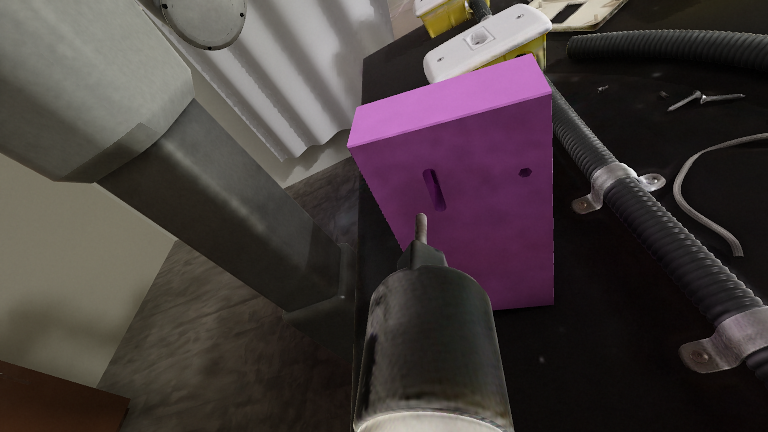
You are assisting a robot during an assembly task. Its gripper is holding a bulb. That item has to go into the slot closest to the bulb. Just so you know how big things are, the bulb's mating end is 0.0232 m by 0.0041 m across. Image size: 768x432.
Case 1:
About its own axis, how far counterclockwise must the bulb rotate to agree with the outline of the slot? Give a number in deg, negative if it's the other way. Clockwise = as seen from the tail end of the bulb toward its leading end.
0

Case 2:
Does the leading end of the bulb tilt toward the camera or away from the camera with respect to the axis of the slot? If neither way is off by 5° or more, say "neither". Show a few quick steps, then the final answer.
If it were straight, the bulb would be seen about 51° from end-on
It's seen about 43° from end-on
Its tail end leans 51 - 43 = 8° toward the camera, so its leading end points away from the camera
Final answer: away

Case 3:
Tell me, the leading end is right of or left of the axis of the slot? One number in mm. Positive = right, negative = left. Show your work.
Leading end at (428, 236), slot at (435, 191)
Gap along the axis ≈ 22.4 mm
Pushed straight in, it lands at (427, 192)
Its miss has a component of 7.7 px left
Scale that way ≈ 2.55 px/mm
Offset = 7.7 / 2.55 = 3.0 mm
Final answer: -3.0

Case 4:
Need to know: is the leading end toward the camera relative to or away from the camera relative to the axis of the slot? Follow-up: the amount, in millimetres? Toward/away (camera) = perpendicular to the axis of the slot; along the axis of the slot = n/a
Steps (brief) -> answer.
Leading end at (428, 236), slot at (435, 191)
Gap along the axis ≈ 22.4 mm
Pushed straight in, it lands at (427, 192)
Its miss has a component of 0.8 px away from the camera
Scale that way ≈ 1.83 px/mm
Offset = 0.8 / 1.83 = 0.4 mm
Final answer: away, 0.4 mm

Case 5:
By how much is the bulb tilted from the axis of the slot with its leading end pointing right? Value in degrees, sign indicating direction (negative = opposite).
-1

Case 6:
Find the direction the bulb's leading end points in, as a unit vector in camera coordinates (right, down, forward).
[0.08, -0.63, 0.77]

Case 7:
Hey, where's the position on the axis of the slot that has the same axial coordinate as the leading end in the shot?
(436, 235)
